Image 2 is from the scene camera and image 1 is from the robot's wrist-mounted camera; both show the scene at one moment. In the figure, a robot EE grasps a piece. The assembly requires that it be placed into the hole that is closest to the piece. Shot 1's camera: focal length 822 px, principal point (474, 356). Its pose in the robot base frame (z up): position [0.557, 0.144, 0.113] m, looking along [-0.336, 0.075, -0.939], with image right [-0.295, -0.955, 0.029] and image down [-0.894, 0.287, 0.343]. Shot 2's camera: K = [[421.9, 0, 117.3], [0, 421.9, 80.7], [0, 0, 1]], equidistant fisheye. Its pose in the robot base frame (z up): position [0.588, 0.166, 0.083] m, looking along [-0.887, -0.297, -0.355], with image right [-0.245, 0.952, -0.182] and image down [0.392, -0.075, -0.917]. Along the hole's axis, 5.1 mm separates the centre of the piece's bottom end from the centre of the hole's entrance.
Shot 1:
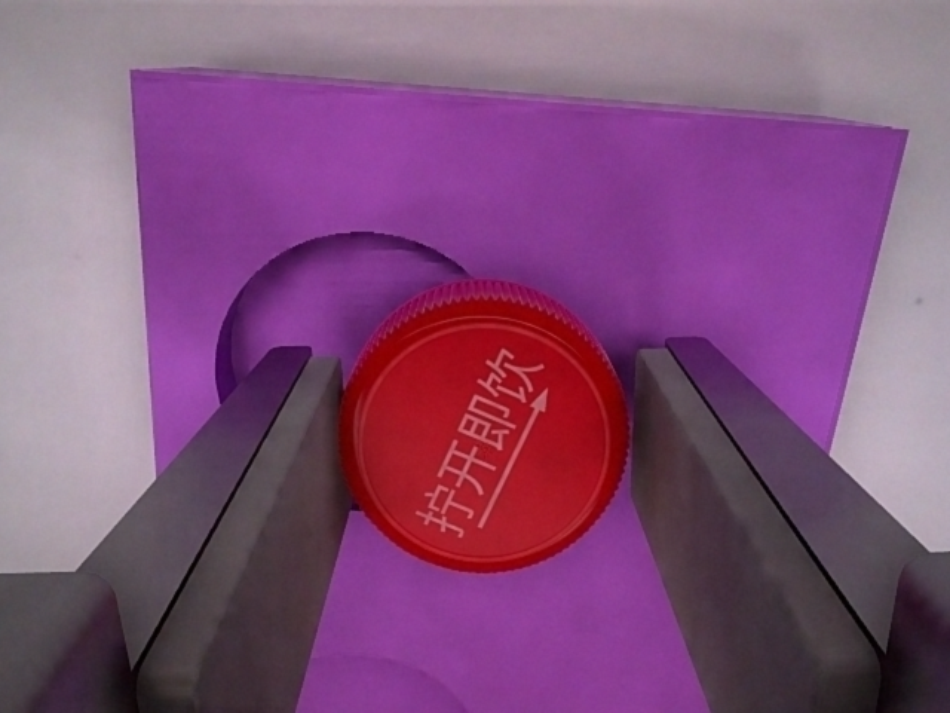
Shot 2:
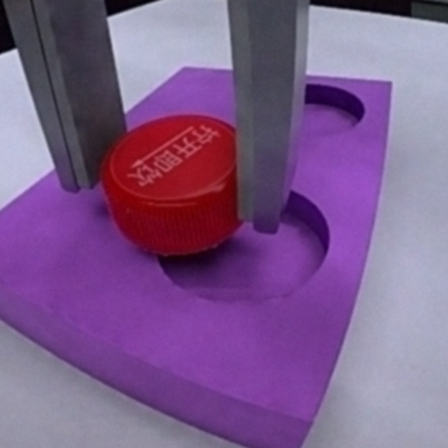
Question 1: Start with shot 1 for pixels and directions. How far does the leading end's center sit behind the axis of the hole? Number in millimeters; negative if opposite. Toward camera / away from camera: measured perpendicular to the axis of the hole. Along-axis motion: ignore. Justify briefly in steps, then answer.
Shot 1: leading end at (482, 408), hole at (366, 380)
Shot 2: leading end at (182, 199), hole at (242, 234)
Let g be the gap along the axis, d the offset away from shot 1's camera, and s the offset to the right in shot 1
s ≈ 13.5 mm
In shot 1 it looks -0.1 mm out along the axis: 0.38 g + 0.91 d - 0.17 s = -0.1
In shot 2 it looks 7.7 mm out along the axis: 0.72 g + 0.63 d + 0.28 s = 7.7
Solving: g = 5.3 mm, d = 0.2 mm
Answer: +0.2
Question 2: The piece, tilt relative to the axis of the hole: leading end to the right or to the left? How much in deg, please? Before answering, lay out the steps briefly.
Leading end at (482, 408)
10 mm back along its center line: (483, 438)
If it were straight, that would be at (485, 448)
The difference has a component of 3.2 px to the left
At about 9.81 px/mm, that's 3.2 / 9.81 = 0.3 mm
Its tail end leans asin(0.3 / 10) = 2° that way, so its leading end points to the right
Answer: 2° right
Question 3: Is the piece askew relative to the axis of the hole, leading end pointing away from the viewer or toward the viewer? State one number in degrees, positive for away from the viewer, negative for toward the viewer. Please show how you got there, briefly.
Leading end at (482, 408)
10 mm back along its center line: (483, 438)
If it were straight, that would be at (485, 448)
The difference has a component of 9.6 px toward the viewer
At about 8.91 px/mm, that's 9.6 / 8.91 = 1.1 mm
Its tail end leans asin(1.1 / 10) = 6° that way, so its leading end points away from the viewer
Answer: +6
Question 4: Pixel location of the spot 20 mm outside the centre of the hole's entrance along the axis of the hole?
(347, 458)
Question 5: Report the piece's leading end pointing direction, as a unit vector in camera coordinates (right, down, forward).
[-0.01, -0.24, 0.97]
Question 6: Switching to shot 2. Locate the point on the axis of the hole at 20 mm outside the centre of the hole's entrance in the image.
(239, 150)
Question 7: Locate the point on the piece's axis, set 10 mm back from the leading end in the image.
(175, 163)
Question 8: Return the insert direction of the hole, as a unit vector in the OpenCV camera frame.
[0.18, 0.92, 0.35]
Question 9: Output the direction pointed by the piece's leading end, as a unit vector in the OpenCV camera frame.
[0.22, 0.87, 0.45]
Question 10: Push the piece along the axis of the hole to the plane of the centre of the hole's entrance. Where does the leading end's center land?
(184, 218)
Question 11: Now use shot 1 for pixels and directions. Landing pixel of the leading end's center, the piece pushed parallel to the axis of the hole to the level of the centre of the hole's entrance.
(480, 391)
